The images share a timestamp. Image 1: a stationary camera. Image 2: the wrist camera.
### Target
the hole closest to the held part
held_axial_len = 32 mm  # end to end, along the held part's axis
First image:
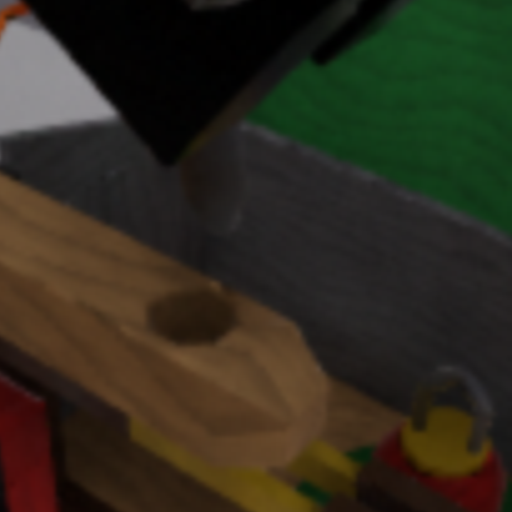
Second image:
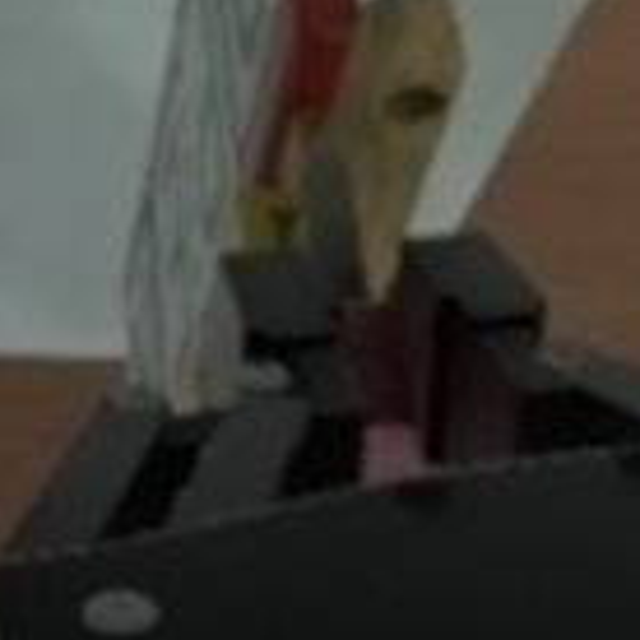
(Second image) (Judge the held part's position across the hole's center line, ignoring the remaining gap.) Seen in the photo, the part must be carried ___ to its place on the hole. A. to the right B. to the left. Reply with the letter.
A

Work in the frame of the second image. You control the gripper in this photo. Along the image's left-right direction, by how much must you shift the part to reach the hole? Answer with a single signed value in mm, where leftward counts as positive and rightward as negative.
-9 mm

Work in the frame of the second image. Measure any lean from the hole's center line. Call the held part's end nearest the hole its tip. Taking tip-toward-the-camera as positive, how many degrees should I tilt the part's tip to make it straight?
-8.6 degrees

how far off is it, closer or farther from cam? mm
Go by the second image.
farther, 2 mm

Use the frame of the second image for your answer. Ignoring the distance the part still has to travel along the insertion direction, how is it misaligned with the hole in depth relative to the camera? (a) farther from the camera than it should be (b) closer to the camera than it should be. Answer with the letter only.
a
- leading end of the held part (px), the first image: [222, 230]
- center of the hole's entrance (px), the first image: [191, 315]
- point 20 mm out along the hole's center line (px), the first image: [190, 71]
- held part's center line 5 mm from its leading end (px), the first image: [213, 175]
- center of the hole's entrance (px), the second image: [411, 105]
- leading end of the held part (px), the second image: [319, 142]
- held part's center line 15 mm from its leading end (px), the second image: [340, 284]
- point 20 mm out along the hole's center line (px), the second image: [442, 284]
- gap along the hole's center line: 1 mm
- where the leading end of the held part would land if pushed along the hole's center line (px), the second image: [317, 131]
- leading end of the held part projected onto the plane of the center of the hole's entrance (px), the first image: [221, 243]
